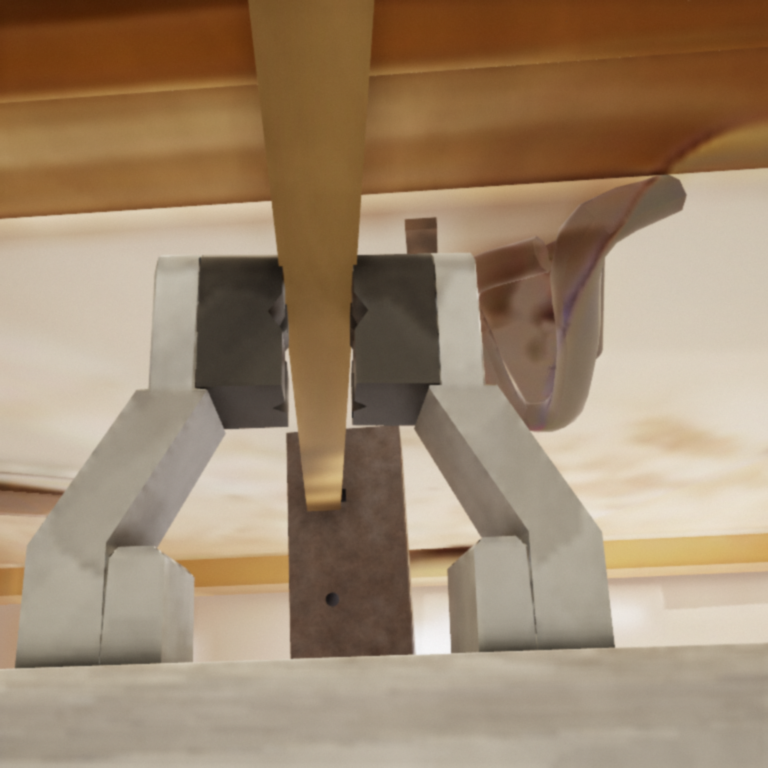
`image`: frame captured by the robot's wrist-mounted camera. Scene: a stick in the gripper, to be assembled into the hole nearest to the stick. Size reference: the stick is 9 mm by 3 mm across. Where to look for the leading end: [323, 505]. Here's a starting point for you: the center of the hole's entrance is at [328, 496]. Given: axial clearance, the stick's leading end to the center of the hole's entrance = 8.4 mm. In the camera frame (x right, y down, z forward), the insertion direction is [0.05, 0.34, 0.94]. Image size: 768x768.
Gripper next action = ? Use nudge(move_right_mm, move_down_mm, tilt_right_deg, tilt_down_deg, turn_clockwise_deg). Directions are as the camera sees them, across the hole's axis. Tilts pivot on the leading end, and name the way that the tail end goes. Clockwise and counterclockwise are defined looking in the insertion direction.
nudge(0.4, -4.4, -6, -1, 0)

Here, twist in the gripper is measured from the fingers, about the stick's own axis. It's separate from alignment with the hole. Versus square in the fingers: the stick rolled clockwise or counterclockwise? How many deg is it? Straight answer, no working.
Counterclockwise, 1°

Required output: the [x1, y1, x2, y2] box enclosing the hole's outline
[311, 488, 346, 503]

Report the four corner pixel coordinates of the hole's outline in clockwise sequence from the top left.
[311, 490], [345, 488], [346, 501], [311, 503]

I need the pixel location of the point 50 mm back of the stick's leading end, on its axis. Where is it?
[322, 458]

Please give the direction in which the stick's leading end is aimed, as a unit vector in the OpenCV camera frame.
[-0.06, 0.33, 0.94]

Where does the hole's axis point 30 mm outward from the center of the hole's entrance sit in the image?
[315, 469]

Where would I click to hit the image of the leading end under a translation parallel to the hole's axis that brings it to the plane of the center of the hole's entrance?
[327, 511]

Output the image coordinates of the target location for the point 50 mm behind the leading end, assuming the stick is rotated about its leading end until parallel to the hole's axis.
[297, 456]
